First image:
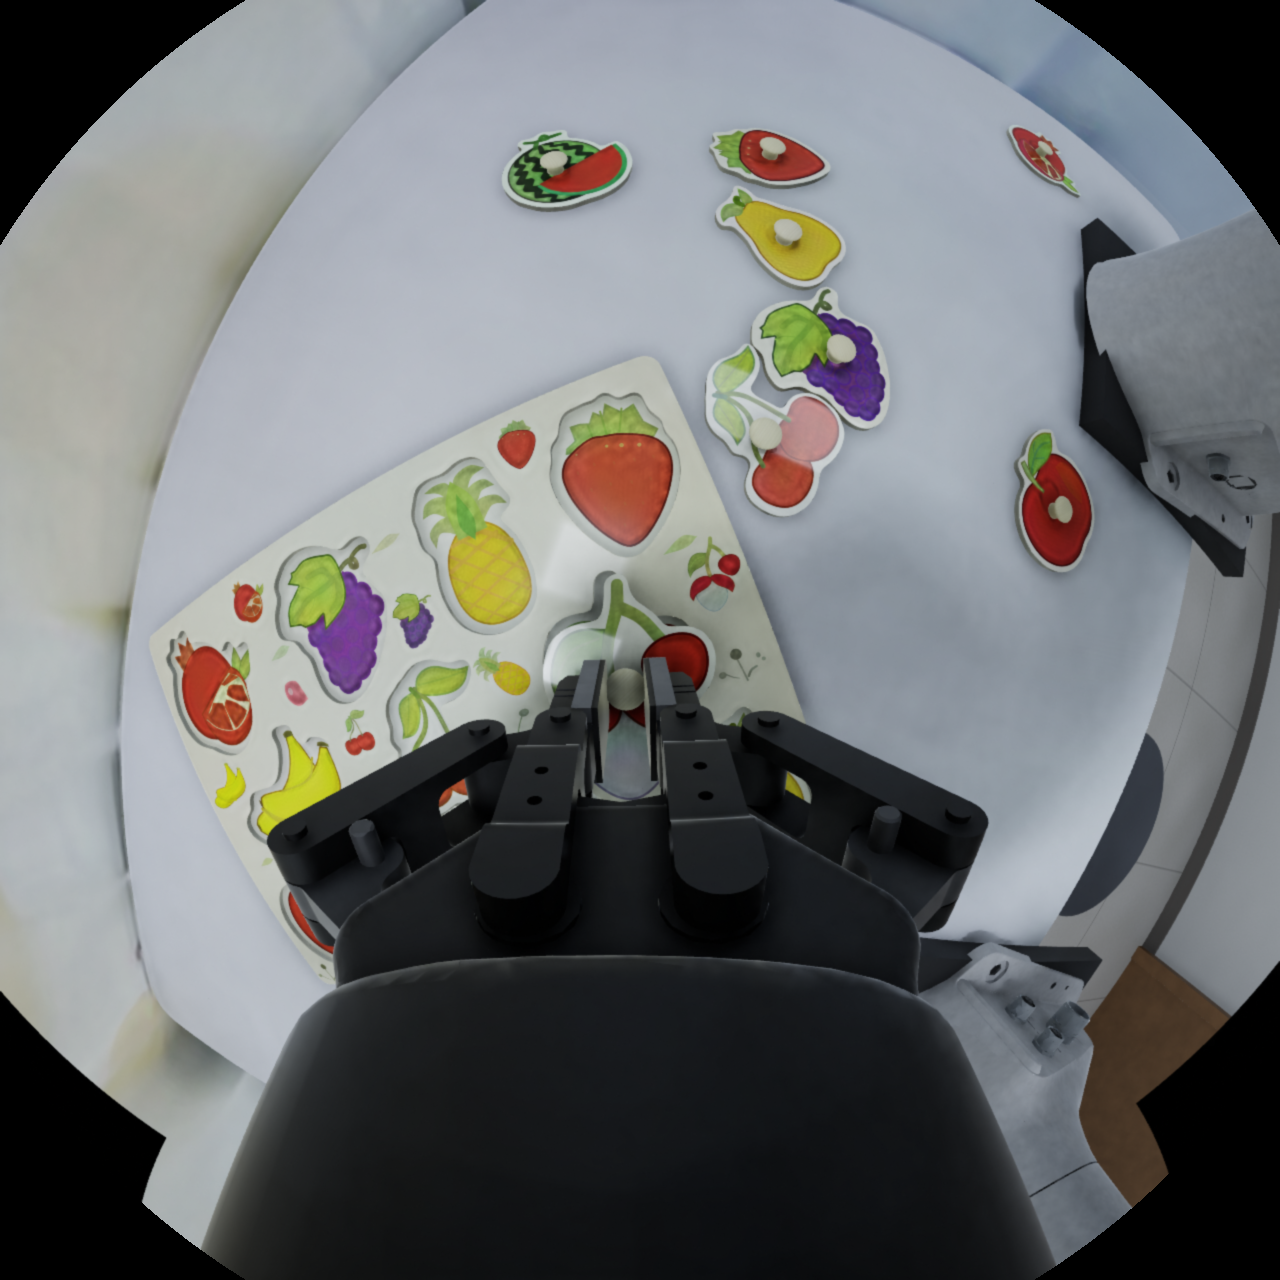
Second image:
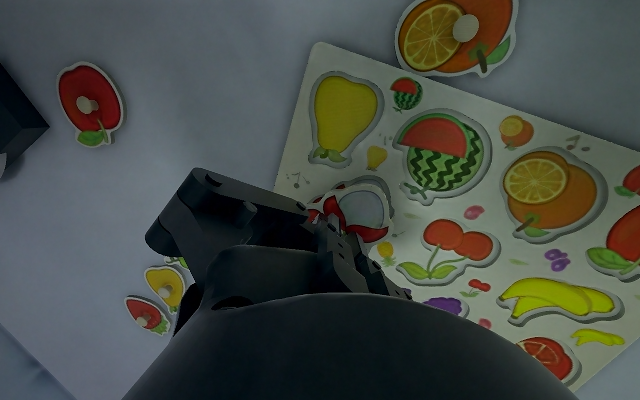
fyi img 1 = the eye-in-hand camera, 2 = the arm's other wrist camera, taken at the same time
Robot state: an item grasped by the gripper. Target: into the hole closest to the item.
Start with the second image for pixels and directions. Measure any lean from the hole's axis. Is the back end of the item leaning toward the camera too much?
No
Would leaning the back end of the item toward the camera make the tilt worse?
No
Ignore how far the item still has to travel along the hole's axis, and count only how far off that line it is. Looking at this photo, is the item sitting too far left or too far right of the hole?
It's sitting too far left.
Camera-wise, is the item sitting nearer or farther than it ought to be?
nearer
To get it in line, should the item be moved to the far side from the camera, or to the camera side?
To the far side from the camera, 2.7 mm.
